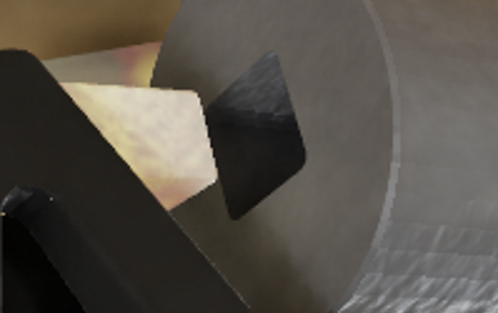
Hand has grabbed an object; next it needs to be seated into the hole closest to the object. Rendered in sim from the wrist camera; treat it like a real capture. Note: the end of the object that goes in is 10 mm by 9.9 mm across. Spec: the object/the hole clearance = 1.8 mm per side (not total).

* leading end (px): (189, 151)
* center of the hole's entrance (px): (252, 135)
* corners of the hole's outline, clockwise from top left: (201, 107), (274, 45), (310, 165), (231, 224)
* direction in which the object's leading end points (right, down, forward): [0.86, 0.14, 0.49]
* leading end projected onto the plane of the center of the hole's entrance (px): (243, 157)
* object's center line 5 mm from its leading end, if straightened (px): (148, 147)

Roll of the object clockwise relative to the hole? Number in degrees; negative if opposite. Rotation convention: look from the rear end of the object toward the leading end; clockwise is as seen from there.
4

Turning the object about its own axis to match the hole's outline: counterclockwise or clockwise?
counterclockwise

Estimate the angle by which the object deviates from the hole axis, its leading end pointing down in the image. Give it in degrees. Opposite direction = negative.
-4

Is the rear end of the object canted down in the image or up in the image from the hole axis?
down

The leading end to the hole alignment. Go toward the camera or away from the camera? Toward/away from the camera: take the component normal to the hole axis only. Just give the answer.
toward

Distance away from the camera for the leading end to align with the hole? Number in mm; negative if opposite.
-1

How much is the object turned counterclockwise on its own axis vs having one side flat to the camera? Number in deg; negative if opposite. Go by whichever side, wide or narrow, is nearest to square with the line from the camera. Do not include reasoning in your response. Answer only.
24
